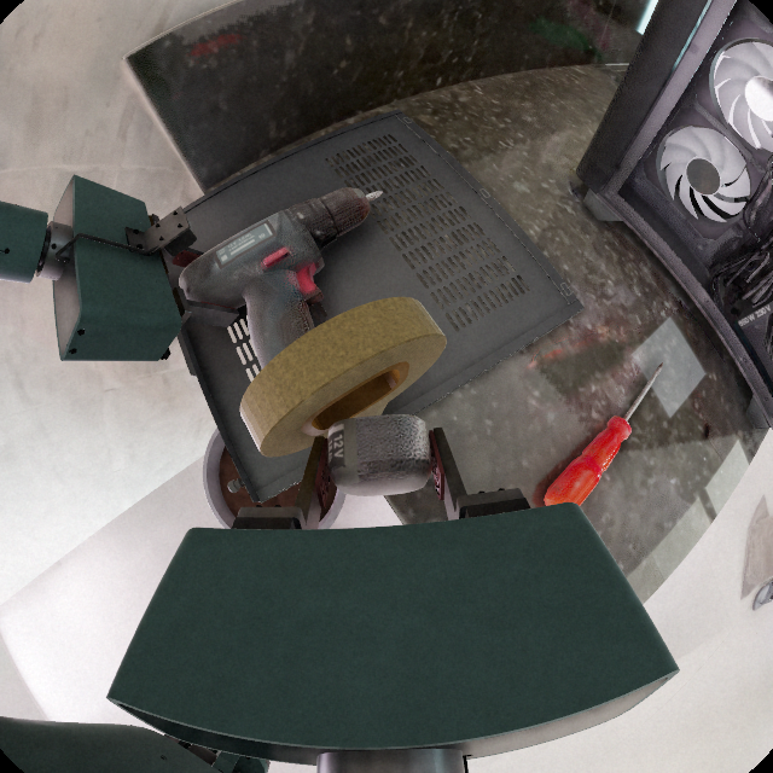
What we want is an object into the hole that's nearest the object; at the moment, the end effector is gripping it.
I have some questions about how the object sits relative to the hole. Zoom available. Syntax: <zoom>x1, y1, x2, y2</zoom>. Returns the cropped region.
<zoom>280, 310, 460, 490</zoom>
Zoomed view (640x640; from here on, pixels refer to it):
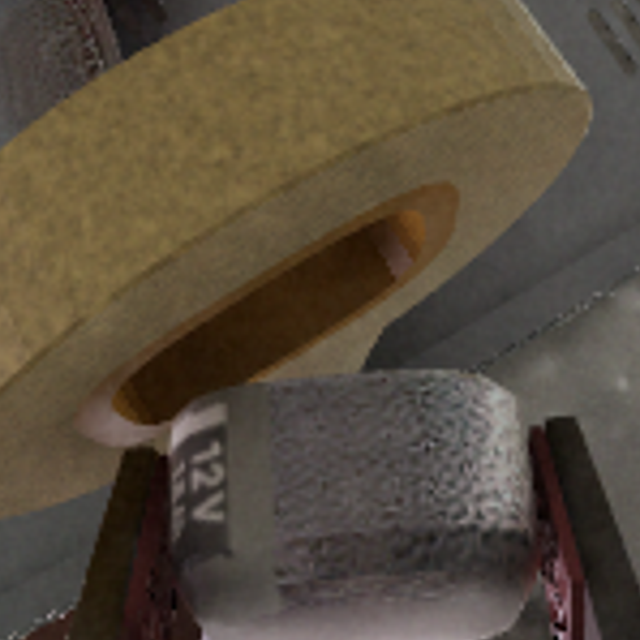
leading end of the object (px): (348, 439)
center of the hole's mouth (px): (275, 325)
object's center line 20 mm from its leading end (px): (357, 562)
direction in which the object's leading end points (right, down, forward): [-0.07, -0.86, 0.50]
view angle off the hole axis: 78°
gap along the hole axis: 21 mm
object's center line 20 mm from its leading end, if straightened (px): (418, 548)
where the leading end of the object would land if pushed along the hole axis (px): (276, 324)
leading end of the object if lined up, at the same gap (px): (347, 440)

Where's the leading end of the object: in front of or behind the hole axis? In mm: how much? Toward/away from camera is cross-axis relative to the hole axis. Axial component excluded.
Can't tell exactly from this view: probably between 5 mm in front and 9 mm behind. A closer look or another angle would help.

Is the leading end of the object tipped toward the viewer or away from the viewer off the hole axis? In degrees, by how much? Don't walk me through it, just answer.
19° away

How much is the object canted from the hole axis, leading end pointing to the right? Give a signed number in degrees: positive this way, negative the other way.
26
